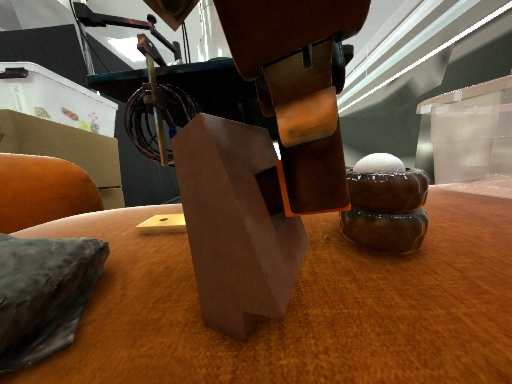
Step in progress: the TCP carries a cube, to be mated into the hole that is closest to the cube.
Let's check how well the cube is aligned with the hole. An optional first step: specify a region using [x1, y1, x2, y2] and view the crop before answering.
[210, 130, 350, 270]
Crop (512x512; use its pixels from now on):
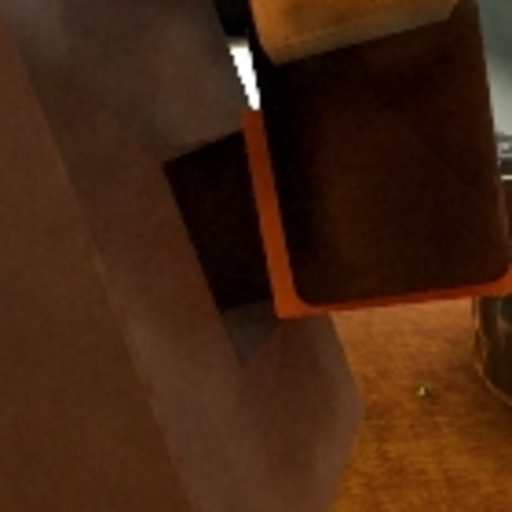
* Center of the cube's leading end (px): [273, 209]
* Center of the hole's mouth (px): [242, 232]
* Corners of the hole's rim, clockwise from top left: [156, 151], [244, 128], [305, 290], [241, 370]
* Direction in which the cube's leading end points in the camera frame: [-0.93, 0.16, 0.33]
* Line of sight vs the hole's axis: 65°
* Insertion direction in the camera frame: [-0.80, 0.28, 0.54]
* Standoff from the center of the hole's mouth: 0.58 cm
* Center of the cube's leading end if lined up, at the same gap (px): [278, 221]
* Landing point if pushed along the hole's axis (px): [237, 221]
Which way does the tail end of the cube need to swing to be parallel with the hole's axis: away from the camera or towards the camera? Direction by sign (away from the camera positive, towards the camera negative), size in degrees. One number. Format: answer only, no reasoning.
-13
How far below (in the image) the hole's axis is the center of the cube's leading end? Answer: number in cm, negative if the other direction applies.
-0.18
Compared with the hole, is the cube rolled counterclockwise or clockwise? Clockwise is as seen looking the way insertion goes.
Clockwise
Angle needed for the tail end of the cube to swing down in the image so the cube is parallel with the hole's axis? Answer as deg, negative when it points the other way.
-8
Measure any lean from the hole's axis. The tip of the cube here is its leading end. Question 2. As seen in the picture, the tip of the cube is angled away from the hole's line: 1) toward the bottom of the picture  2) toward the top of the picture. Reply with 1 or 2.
2
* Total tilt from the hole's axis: 16°
